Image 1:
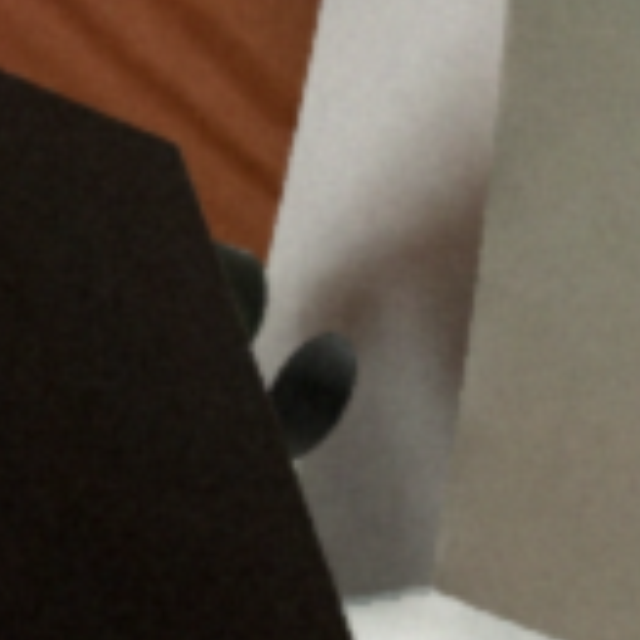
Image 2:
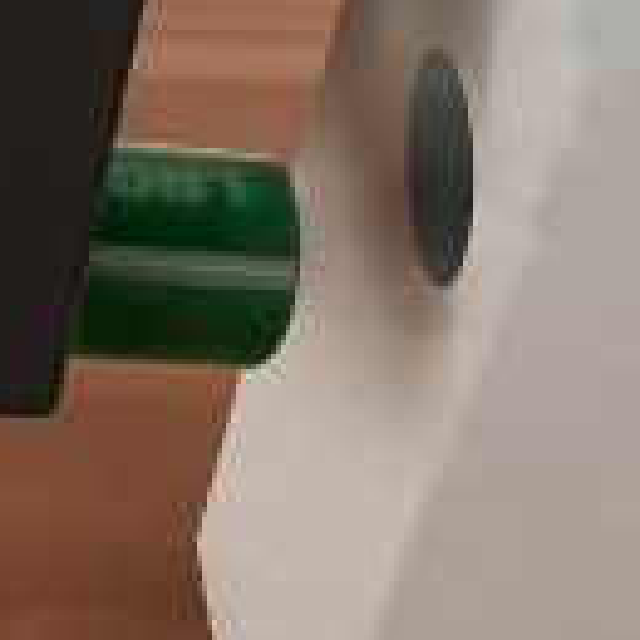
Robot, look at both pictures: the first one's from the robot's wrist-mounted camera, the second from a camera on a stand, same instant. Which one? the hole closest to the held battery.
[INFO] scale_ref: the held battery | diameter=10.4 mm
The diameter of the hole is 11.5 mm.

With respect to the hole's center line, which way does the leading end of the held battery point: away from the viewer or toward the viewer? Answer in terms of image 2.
away
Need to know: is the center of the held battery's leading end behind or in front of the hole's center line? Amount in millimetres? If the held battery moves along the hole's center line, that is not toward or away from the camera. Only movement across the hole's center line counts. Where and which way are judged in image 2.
2.6 mm behind
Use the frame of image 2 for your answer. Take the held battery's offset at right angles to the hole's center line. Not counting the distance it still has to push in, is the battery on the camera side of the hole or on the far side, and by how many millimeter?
On the far side, 2.6 mm.
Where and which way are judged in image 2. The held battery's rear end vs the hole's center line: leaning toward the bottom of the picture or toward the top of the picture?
up
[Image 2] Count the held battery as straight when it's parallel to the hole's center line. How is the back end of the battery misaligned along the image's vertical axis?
Tilted up
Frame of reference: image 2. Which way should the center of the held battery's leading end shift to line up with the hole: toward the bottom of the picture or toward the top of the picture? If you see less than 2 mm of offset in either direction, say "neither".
up
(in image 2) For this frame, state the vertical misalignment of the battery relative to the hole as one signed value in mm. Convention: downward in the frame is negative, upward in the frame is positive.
-4.3 mm
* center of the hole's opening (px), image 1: [306, 395]
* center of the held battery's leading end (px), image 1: [231, 312]
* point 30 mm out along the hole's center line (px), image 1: [5, 233]
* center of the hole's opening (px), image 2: [438, 167]
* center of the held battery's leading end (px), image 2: [266, 262]
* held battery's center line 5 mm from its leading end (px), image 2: [169, 255]
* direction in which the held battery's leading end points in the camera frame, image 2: [0.94, 0.08, 0.32]
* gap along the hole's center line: 8.0 mm
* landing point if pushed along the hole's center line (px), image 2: [426, 256]
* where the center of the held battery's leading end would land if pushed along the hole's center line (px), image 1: [302, 351]
